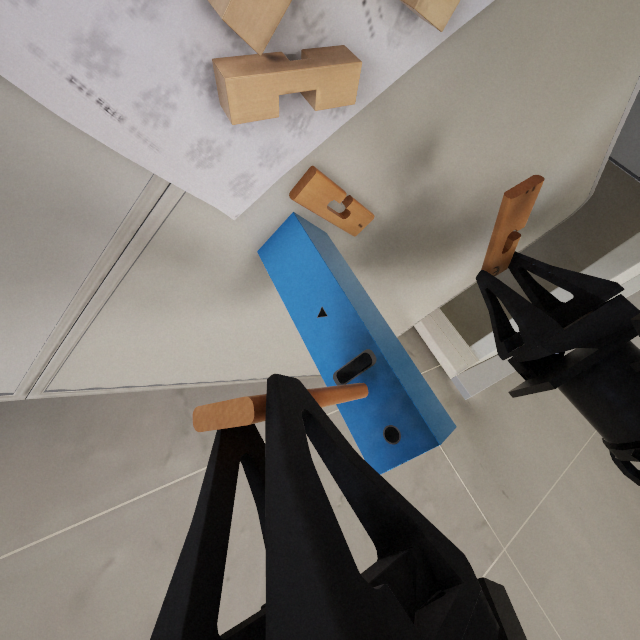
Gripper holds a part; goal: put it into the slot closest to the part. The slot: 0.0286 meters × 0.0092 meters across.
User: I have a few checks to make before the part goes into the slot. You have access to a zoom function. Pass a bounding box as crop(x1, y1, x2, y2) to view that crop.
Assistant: crop(170, 260, 400, 490)
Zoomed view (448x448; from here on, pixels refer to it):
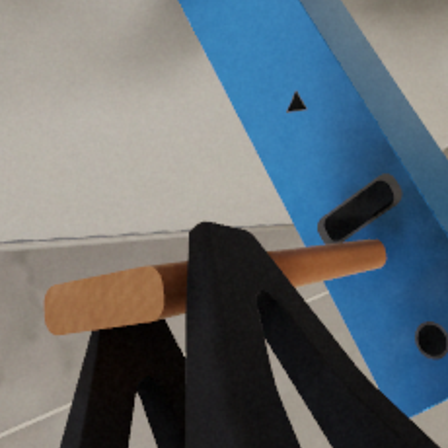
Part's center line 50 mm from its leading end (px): (246, 276)
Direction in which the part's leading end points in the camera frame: [0.50, 0.13, 0.85]
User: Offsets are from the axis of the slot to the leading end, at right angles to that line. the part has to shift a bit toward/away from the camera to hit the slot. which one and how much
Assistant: away, 3.5 mm
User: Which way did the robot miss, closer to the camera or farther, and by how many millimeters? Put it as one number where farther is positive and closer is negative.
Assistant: -3.5 mm
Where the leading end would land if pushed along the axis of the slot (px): (374, 252)
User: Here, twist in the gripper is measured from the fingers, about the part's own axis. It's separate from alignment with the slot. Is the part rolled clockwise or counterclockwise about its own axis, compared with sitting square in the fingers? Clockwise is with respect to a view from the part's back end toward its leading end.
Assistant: Clockwise
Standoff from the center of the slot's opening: 21.7 mm
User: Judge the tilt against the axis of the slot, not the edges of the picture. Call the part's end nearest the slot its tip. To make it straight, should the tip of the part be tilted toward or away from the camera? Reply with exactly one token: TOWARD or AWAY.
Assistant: TOWARD
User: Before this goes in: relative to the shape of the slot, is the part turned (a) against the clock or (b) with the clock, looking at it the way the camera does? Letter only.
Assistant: b
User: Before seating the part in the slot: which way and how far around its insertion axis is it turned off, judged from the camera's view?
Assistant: clockwise 20°
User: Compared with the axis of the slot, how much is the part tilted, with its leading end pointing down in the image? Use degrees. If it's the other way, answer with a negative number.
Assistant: 1
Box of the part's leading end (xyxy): [301, 239, 386, 278]
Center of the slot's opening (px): (358, 211)
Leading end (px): (342, 259)
